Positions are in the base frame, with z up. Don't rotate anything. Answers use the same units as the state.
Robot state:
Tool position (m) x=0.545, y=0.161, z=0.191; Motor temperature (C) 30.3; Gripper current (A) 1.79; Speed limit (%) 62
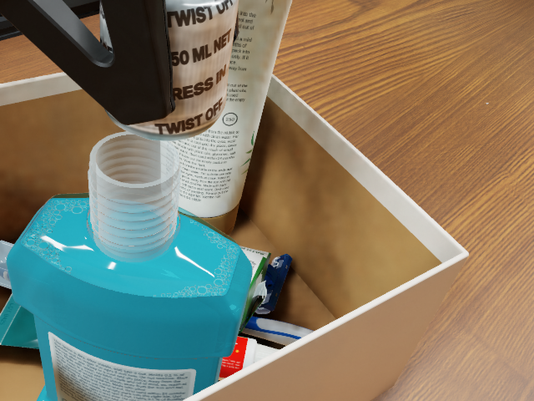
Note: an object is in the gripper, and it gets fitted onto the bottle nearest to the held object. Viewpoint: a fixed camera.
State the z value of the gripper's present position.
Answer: 0.191

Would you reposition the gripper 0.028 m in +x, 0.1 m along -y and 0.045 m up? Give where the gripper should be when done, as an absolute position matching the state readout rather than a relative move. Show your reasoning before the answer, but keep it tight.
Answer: Now at x=0.545, y=0.161, z=0.191
Move by x=0.028, y=-0.100, z=0.045
x: 0.545 + 0.028 = 0.573
y: 0.161 - 0.100 = 0.061
z: 0.191 + 0.045 = 0.236
So: x=0.573, y=0.061, z=0.236
